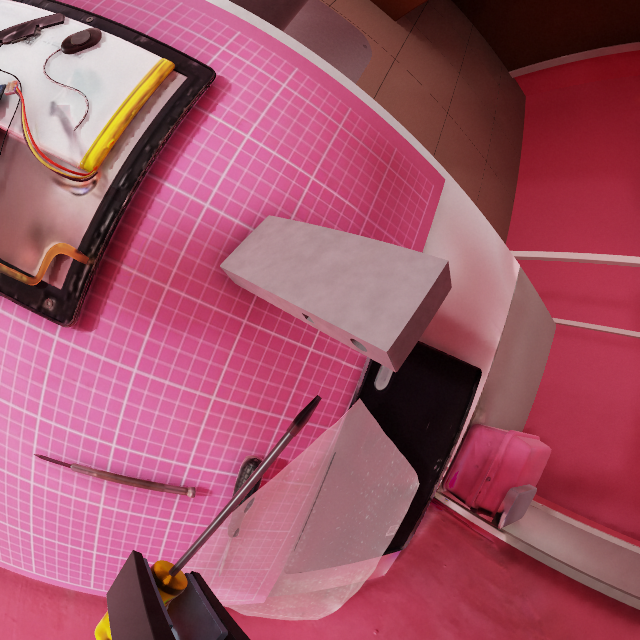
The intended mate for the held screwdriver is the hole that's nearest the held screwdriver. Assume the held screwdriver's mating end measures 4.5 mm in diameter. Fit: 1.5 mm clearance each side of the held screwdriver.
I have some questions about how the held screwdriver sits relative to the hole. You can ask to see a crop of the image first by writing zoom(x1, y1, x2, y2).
zoom(260, 300, 440, 480)
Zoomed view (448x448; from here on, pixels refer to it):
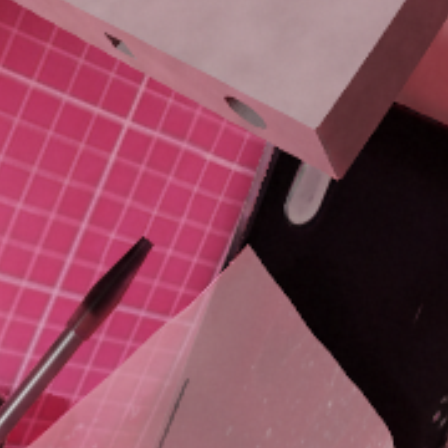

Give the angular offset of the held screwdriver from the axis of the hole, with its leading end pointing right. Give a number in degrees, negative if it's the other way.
-0.7
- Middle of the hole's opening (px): [245, 112]
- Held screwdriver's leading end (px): [148, 240]
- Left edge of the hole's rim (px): [224, 96]
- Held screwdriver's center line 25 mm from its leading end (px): [40, 377]
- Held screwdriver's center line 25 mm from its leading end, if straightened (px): [38, 376]
